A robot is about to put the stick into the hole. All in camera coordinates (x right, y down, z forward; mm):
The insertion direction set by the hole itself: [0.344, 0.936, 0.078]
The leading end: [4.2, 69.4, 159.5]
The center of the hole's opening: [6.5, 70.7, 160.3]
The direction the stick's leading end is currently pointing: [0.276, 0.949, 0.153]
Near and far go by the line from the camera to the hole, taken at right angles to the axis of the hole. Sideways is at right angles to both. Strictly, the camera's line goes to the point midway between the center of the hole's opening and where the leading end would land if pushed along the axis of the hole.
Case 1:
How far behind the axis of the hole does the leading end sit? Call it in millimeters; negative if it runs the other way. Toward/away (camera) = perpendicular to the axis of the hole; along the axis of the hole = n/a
-0.5
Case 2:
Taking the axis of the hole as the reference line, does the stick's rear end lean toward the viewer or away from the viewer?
Toward
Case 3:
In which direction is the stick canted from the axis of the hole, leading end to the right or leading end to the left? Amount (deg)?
Left, 3°
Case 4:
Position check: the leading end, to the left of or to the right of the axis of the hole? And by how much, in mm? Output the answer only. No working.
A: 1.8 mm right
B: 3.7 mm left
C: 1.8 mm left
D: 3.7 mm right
C
